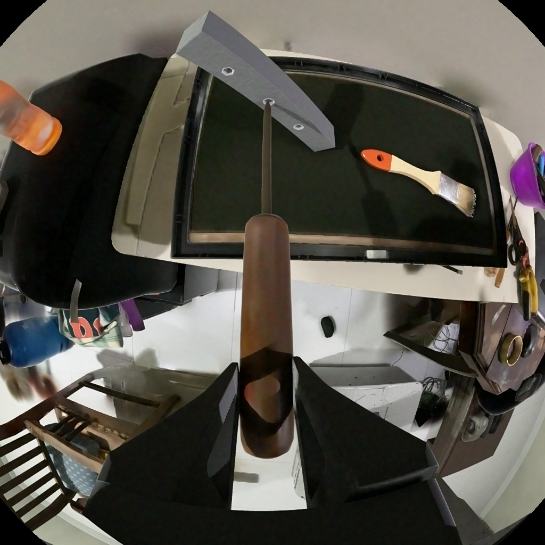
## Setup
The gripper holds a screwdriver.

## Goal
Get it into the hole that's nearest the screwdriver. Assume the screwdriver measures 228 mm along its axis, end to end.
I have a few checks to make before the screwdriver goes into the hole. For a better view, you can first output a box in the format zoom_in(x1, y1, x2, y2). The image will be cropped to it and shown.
zoom_in(220, 70, 320, 170)
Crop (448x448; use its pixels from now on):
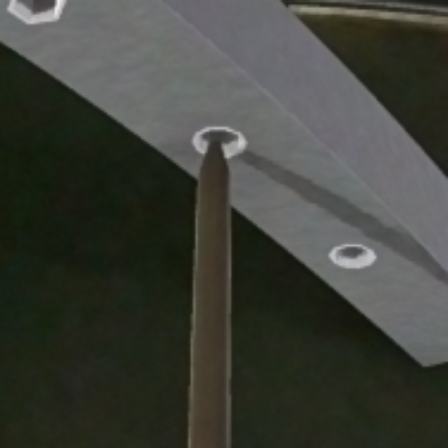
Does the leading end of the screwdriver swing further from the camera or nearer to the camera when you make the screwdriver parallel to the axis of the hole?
nearer
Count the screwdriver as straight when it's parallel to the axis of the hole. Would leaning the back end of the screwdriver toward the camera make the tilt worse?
Yes
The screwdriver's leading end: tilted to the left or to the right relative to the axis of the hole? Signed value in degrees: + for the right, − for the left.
-1
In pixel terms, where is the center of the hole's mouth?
(219, 142)
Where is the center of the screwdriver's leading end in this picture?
(214, 145)
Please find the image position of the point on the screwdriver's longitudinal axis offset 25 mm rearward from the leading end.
(213, 231)
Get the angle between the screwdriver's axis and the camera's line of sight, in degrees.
35
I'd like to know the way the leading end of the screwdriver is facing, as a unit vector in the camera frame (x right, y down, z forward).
[0.00, -0.97, 0.26]
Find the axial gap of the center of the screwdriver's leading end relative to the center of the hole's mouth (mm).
2.0
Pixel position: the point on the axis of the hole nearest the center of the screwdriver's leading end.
(219, 150)
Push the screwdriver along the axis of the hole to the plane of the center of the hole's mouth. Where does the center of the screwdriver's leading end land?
(215, 137)
